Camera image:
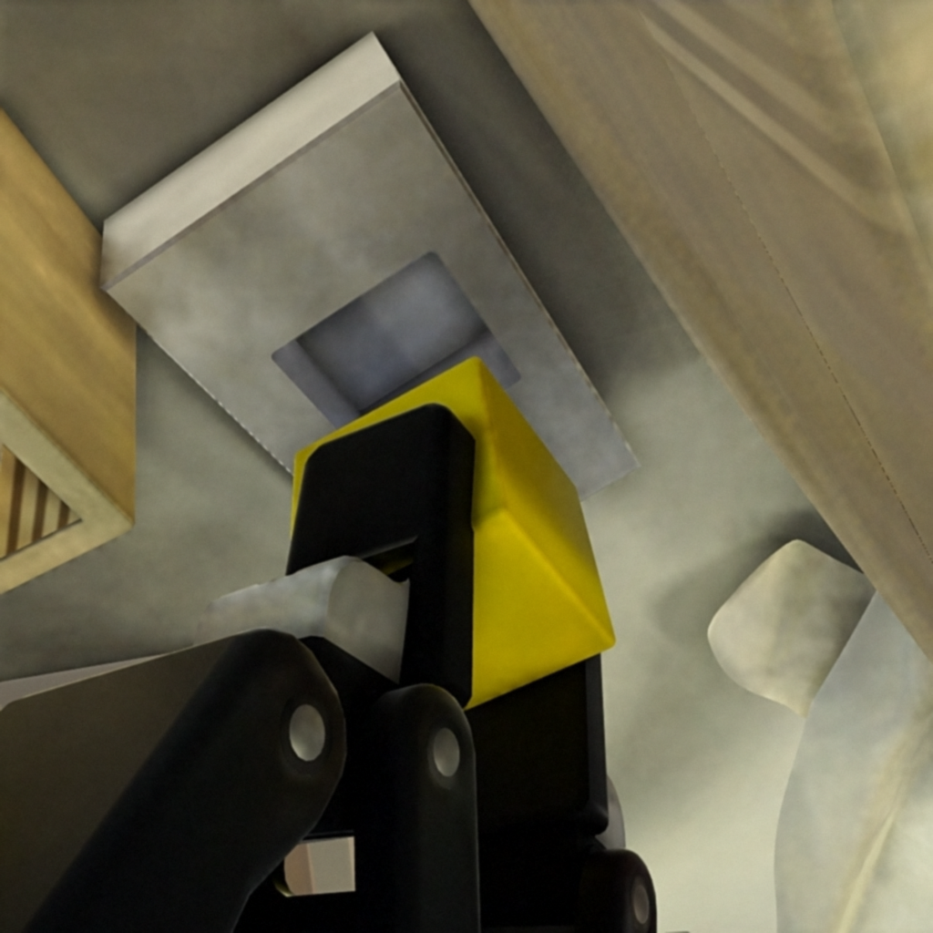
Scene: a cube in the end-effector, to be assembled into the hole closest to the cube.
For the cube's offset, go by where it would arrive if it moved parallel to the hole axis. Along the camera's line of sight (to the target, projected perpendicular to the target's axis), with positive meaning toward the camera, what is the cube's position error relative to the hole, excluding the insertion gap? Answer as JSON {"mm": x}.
{"mm": 2.0}
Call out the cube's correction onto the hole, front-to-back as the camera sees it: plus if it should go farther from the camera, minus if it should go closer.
+2.0 mm
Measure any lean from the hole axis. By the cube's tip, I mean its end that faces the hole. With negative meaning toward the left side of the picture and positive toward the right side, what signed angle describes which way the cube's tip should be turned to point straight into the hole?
-9°
